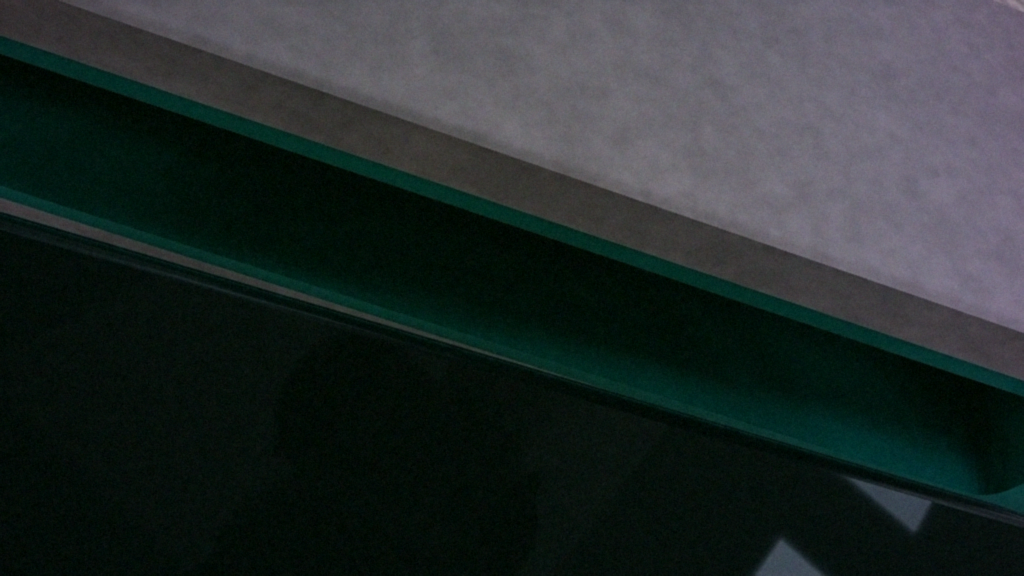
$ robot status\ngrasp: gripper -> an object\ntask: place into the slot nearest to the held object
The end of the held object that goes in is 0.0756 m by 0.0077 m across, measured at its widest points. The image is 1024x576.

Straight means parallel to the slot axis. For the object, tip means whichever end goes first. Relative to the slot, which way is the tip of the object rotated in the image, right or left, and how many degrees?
Left, 1.5 degrees
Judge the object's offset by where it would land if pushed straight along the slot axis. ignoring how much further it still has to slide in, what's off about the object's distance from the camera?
it's too close
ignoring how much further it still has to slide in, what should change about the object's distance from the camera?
make it farther
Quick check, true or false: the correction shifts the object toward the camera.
False
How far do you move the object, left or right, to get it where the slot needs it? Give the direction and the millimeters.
2.5 mm left
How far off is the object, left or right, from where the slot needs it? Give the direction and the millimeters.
2.5 mm right
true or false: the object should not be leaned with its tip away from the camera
true
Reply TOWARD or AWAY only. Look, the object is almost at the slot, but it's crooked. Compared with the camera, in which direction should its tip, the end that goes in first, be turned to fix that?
TOWARD
